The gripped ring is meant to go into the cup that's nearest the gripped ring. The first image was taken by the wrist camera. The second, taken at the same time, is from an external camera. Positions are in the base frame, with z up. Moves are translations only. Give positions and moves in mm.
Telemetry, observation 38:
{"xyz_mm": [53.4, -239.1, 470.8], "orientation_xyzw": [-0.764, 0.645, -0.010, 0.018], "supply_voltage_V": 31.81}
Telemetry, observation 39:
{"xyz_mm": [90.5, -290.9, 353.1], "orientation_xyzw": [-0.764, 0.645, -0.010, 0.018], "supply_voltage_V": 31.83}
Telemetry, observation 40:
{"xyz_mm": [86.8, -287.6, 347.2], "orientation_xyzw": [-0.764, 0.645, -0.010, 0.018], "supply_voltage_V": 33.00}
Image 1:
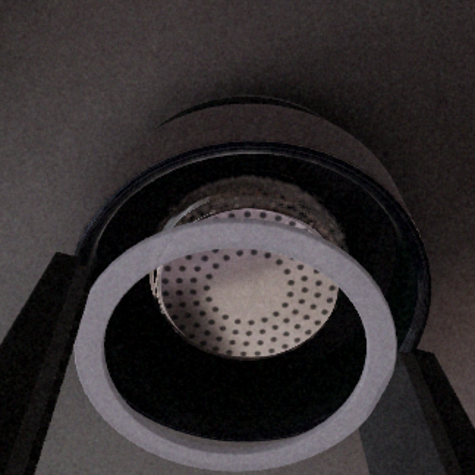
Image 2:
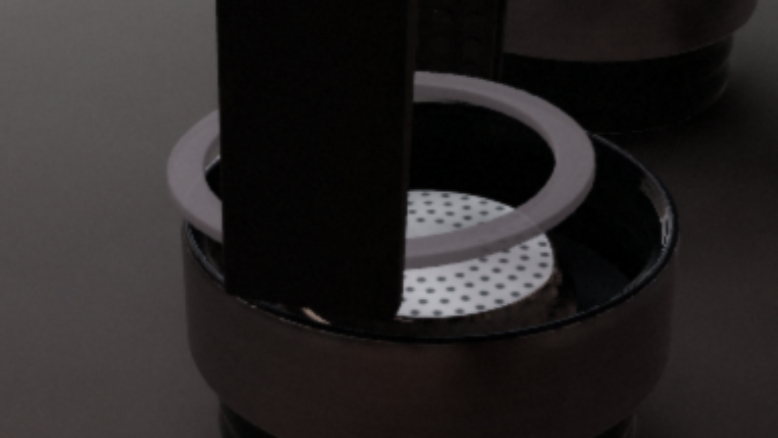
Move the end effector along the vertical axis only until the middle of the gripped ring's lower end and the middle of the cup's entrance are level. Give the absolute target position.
[86.8, -287.6, 342.3]

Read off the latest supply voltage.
33.00 V
